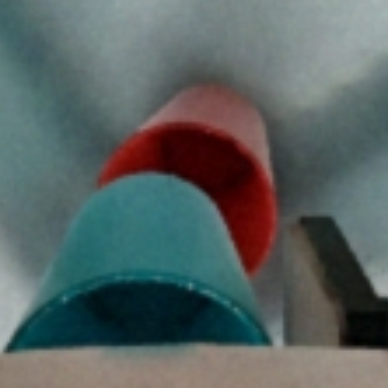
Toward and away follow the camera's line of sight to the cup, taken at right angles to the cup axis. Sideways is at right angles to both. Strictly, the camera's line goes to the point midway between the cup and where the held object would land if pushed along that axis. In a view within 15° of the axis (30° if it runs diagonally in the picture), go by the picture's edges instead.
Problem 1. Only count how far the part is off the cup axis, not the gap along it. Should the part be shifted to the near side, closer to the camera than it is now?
No
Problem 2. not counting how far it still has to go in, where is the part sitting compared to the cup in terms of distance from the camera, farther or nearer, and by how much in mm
nearer, 5.6 mm
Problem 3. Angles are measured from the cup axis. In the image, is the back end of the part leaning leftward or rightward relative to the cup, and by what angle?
Rightward, 8.2°
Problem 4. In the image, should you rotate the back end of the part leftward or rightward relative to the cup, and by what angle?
Leftward, 8.2°
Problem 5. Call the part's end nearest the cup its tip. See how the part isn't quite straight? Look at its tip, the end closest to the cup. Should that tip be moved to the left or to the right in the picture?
Right
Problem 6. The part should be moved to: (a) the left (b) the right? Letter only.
b
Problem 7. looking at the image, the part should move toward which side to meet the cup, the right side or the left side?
the right side
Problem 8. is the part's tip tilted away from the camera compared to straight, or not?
yes
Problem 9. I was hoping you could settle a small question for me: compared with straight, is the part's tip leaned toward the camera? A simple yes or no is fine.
No
